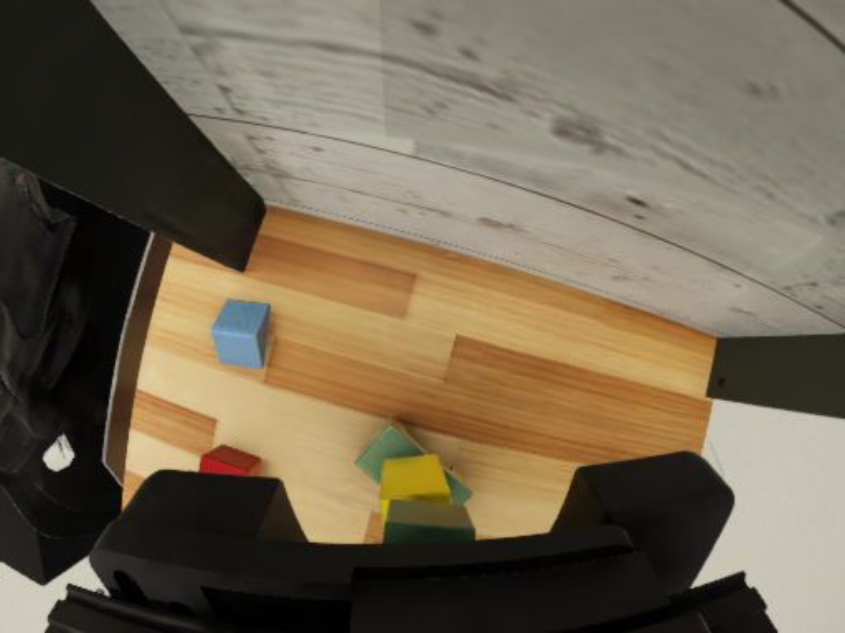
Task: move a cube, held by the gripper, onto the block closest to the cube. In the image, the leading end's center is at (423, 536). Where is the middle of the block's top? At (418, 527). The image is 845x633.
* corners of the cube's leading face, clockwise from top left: (388, 497), (466, 504), (457, 571), (382, 565)
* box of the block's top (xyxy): [378, 491, 456, 560]
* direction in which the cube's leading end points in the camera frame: [-0.03, 0.14, 0.99]
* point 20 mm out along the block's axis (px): (420, 549)
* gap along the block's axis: 9 mm
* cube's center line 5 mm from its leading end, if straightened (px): (424, 541)
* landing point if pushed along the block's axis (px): (422, 527)

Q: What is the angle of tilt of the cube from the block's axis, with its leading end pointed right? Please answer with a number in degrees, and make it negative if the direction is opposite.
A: 1

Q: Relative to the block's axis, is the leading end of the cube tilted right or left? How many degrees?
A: right, 1 degree

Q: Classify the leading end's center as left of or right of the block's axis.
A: right

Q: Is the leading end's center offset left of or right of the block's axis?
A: right

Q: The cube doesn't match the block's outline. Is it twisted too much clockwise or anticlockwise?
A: clockwise

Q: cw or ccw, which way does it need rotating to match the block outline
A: ccw

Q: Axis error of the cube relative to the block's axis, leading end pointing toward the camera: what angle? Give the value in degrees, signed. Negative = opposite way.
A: -5
